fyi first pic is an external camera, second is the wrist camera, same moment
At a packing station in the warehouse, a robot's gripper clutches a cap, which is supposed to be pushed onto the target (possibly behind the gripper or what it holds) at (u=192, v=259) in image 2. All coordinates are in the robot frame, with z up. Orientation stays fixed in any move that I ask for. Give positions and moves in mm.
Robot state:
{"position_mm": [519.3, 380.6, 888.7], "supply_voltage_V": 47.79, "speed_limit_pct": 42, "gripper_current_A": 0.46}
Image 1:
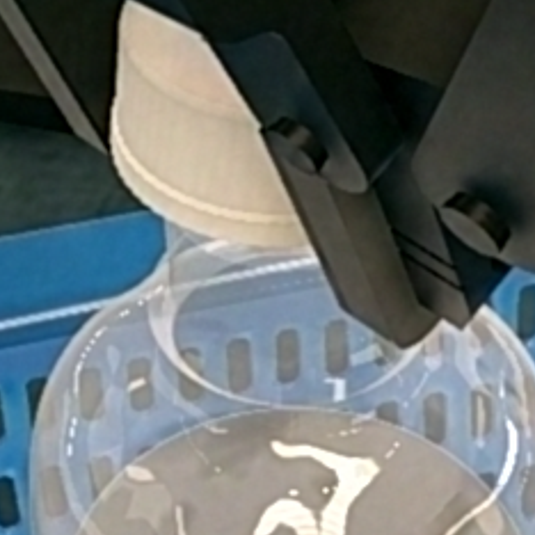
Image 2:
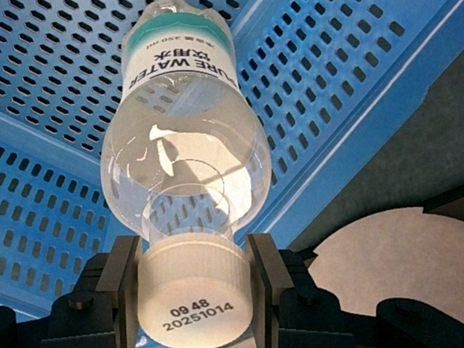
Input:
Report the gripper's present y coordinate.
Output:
380.6

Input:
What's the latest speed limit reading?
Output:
42%

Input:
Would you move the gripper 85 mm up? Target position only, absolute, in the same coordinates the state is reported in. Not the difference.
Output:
[519.3, 380.6, 973.7]

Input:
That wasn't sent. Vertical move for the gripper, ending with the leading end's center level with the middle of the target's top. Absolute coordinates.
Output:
[519.3, 380.6, 881.8]
